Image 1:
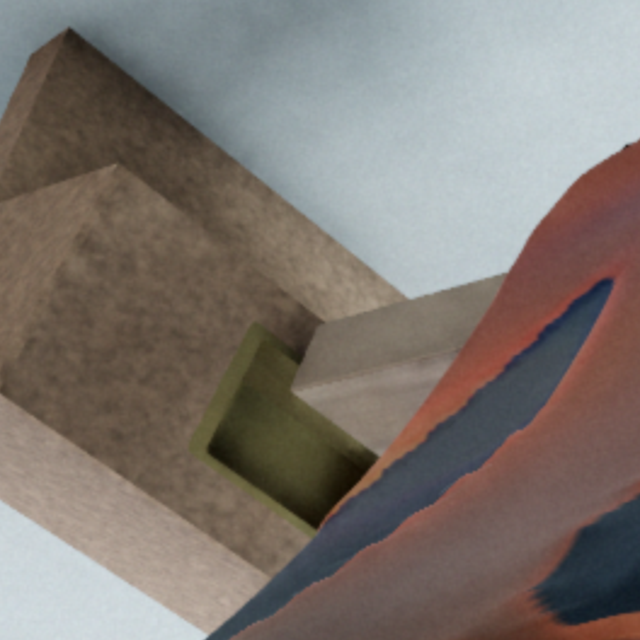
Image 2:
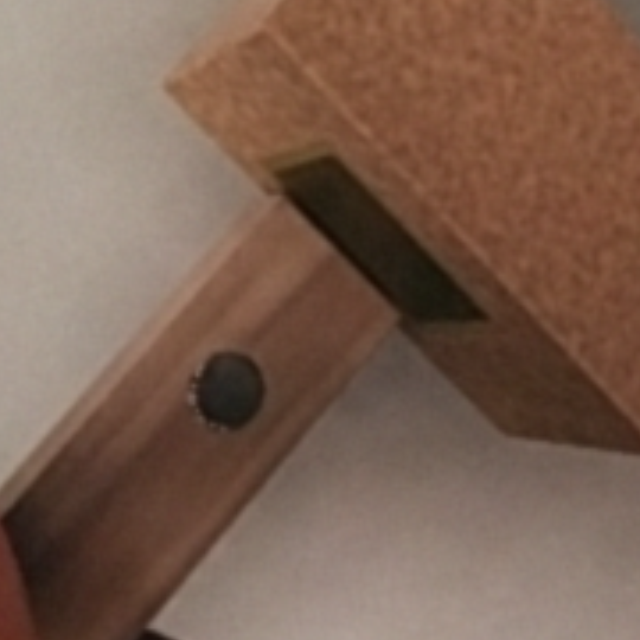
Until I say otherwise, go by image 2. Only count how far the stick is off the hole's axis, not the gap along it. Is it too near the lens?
No
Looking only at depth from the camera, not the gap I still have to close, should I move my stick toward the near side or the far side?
Toward the near side.
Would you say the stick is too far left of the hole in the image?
Yes
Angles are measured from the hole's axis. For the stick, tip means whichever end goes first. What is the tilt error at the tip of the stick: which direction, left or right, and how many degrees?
Right, 2°
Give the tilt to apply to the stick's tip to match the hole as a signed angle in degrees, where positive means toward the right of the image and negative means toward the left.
-2°
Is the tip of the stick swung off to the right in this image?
Yes.
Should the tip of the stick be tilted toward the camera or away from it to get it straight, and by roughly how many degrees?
Away from the camera, 5°
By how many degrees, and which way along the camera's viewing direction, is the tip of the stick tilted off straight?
5° toward the camera
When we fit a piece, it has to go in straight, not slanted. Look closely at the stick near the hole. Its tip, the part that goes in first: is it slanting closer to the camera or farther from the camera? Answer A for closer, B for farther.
A
